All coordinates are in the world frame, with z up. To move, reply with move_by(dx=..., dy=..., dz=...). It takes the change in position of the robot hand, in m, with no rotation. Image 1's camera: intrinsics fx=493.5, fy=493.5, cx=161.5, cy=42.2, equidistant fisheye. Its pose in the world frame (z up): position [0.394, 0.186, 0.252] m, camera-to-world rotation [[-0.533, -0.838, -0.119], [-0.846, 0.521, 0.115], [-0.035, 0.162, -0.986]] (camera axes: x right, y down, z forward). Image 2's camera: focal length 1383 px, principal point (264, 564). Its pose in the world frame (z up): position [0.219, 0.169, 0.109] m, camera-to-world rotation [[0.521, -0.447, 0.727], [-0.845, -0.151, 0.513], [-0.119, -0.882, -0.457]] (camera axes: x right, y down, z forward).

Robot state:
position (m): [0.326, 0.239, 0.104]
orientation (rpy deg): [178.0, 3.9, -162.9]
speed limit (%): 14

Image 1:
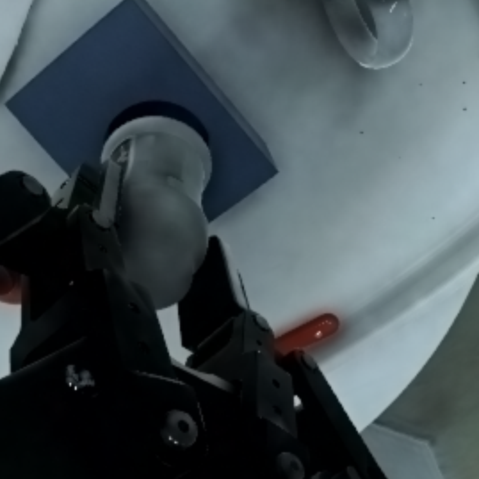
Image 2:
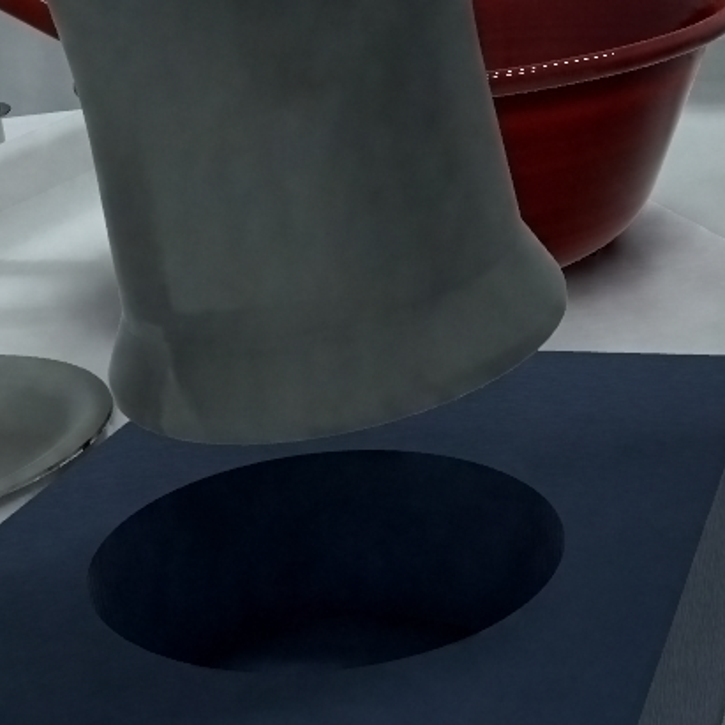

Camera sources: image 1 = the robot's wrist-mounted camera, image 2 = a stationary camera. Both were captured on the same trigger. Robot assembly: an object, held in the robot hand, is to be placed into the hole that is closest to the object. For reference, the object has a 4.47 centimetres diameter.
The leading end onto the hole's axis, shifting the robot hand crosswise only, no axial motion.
move_by(dx=-0.003, dy=0.003, dz=0.000)
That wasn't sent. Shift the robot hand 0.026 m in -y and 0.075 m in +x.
move_by(dx=0.075, dy=-0.026, dz=0.000)
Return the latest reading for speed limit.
14%
